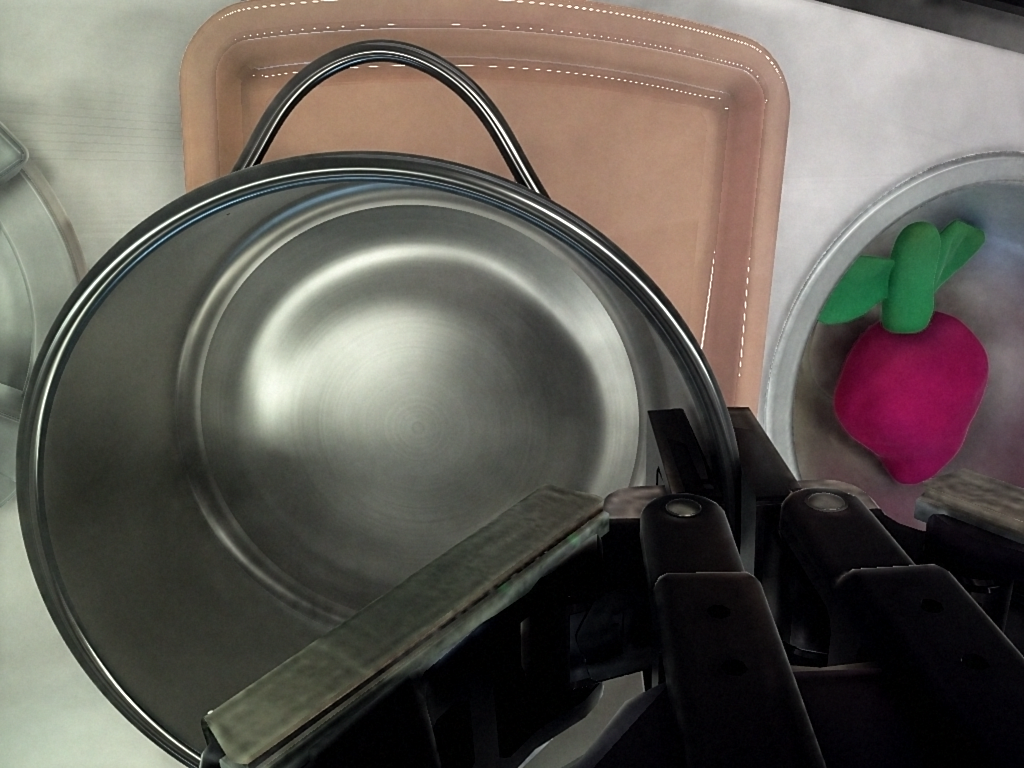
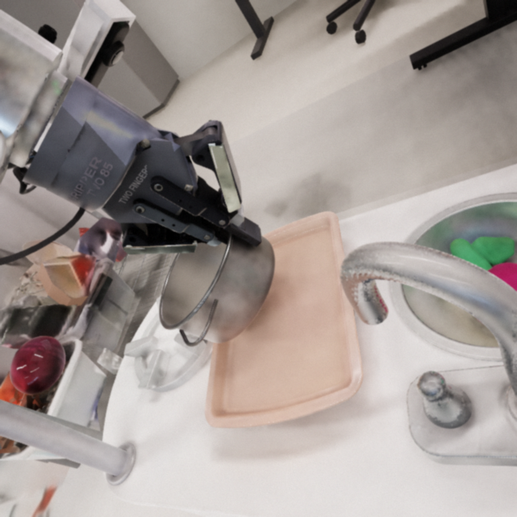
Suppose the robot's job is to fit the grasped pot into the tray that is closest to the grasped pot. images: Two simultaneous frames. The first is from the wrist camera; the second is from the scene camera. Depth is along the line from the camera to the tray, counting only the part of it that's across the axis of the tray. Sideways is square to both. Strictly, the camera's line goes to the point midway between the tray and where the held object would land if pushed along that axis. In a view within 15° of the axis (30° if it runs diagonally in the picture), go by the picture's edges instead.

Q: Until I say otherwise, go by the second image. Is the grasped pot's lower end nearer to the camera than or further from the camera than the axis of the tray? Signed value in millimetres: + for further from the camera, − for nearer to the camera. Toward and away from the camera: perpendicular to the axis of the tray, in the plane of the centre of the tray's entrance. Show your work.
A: The second image: leading end at (239, 289), tray at (275, 306)
The first image: leading end at (418, 426), tray at (500, 442)
Let g be the gap along the axis, d the offset away from the second image's camera, and s the offset downward in the second image
s ≈ 12.3 mm
In the second image it looks 36.6 mm out along the axis: 0.72 g + 0.69 d - 0.02 s = 36.6
In the first image it looks -14.3 mm out along the axis: 0.41 g - 0.91 d + 0.01 s = -14.3
Solving: g = 25.1 mm, d = 27.2 mm
So: 27.2
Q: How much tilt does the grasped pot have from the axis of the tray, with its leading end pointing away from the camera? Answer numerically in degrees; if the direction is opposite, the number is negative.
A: -9
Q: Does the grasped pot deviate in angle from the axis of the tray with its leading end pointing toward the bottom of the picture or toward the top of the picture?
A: up
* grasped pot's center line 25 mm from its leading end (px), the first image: (401, 467)
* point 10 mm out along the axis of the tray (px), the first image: (510, 455)
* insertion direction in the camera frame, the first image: [-0.26, -0.26, 0.93]
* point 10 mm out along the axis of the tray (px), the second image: (270, 300)
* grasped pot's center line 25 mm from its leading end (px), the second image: (219, 279)
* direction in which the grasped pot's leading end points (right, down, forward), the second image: [0.77, 0.44, 0.47]
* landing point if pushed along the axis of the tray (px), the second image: (254, 302)
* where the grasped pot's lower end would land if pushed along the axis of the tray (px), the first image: (402, 396)
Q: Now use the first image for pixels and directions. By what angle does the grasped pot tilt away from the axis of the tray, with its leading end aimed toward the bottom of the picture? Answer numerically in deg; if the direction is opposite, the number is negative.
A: -1
